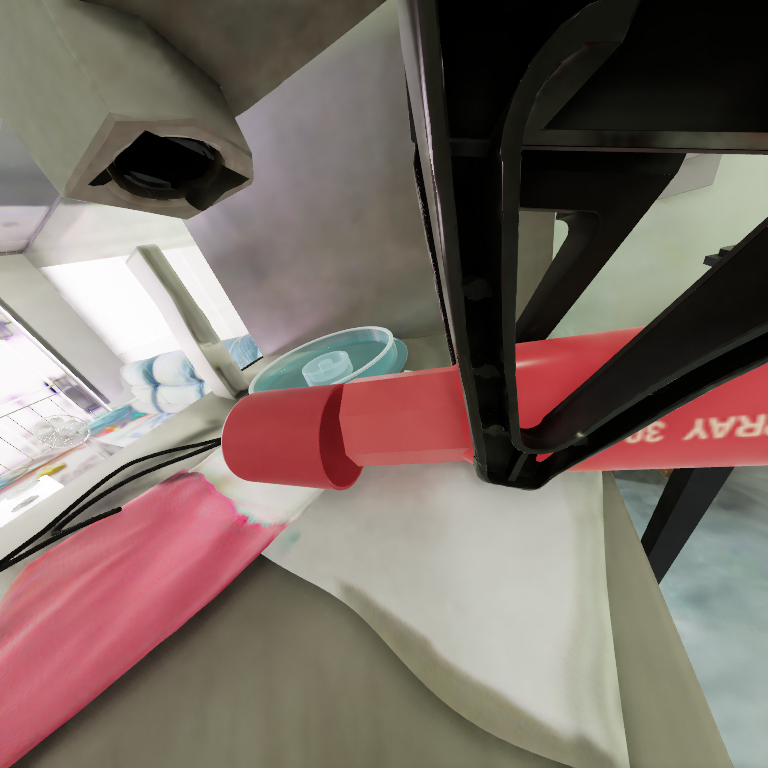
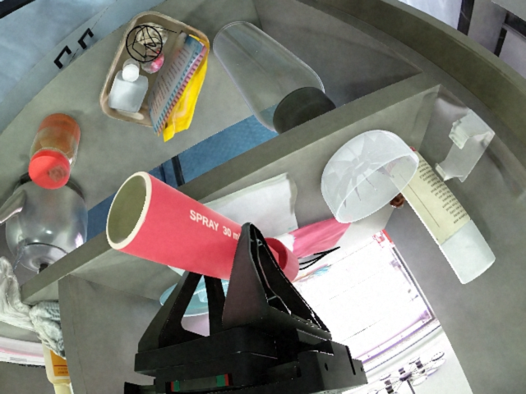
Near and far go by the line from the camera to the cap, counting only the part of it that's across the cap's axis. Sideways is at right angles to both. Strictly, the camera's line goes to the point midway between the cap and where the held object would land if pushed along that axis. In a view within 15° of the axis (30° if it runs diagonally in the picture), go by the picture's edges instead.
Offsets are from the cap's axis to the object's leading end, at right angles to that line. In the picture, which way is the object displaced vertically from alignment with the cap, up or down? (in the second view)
Down

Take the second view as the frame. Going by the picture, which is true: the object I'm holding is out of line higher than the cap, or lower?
lower

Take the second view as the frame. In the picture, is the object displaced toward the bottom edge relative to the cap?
Yes

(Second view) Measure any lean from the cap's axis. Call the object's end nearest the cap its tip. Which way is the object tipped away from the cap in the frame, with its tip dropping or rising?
rising

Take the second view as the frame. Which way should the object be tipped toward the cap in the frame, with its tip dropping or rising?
dropping

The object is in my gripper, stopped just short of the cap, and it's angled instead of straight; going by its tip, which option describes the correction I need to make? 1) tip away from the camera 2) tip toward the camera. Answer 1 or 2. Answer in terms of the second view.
1

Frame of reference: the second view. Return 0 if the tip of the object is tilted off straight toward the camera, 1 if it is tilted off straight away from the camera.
0

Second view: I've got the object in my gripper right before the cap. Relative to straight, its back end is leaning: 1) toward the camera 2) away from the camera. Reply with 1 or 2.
2
